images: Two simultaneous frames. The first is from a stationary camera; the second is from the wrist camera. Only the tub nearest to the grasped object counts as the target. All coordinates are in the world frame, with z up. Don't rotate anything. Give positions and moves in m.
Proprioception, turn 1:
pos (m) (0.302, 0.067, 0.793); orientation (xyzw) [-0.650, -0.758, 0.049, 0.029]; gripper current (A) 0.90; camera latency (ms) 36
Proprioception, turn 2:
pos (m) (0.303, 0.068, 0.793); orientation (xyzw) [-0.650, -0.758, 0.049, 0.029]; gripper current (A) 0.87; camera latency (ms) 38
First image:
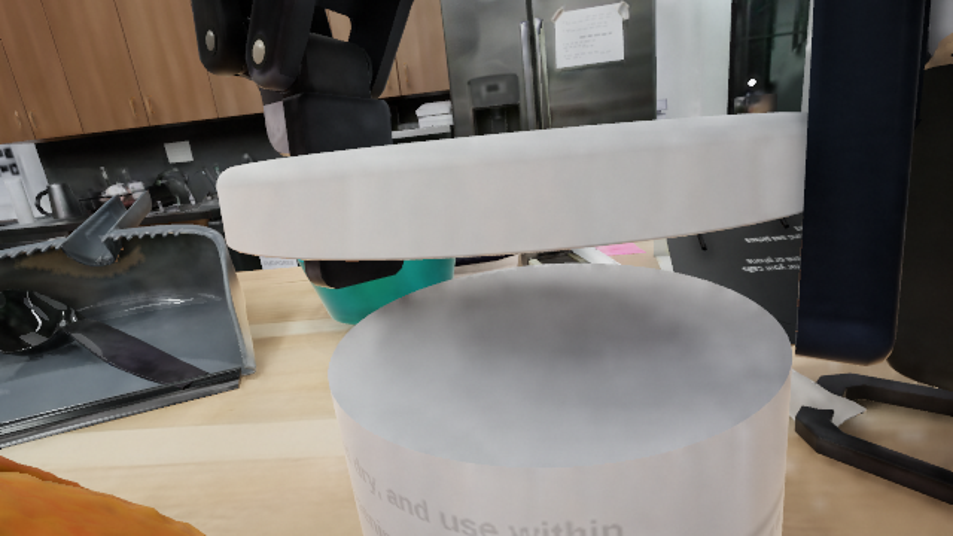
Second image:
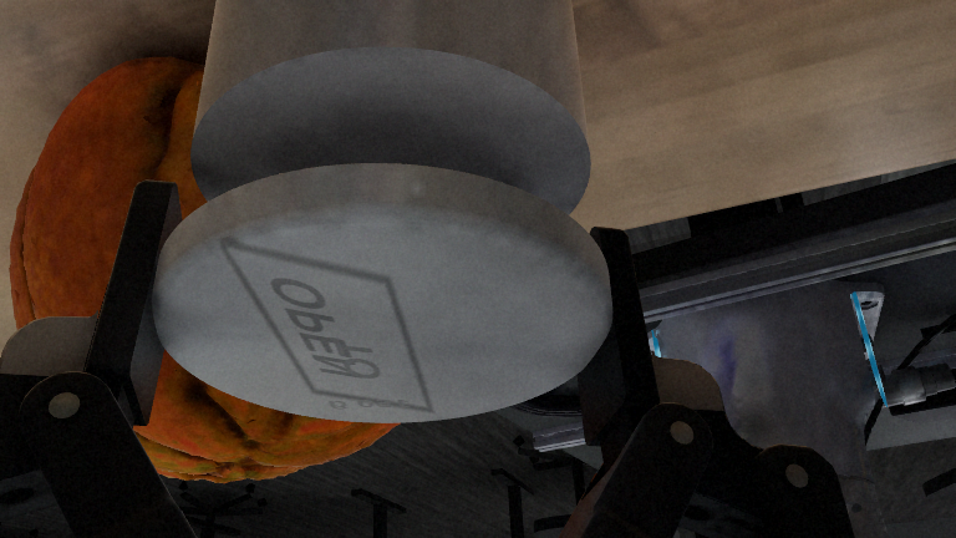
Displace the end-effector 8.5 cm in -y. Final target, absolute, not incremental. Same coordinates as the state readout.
(0.303, -0.017, 0.793)
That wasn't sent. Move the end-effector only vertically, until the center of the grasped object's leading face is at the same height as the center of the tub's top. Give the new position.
(0.303, 0.068, 0.771)
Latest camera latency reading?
38 ms
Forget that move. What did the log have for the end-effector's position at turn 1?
(0.302, 0.067, 0.793)
